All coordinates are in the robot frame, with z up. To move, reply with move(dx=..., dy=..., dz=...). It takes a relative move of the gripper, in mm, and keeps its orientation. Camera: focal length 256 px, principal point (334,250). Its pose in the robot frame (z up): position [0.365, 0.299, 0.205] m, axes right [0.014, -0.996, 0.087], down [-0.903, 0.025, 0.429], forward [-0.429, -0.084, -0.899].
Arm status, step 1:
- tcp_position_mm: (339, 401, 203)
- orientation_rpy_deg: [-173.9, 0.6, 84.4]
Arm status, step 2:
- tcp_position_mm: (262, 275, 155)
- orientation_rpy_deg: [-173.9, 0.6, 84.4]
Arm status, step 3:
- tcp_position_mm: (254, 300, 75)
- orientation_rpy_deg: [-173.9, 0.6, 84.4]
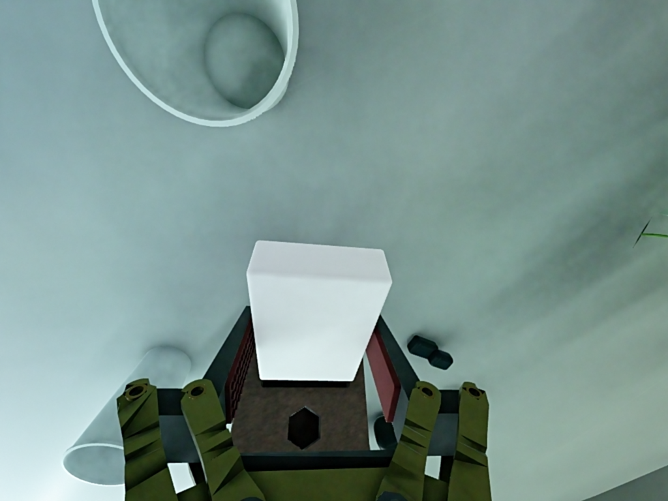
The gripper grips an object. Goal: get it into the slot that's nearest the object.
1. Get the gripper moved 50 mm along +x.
move(dx=50, dy=0, dz=0)
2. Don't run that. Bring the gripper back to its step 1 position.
move(dx=85, dy=101, dz=128)
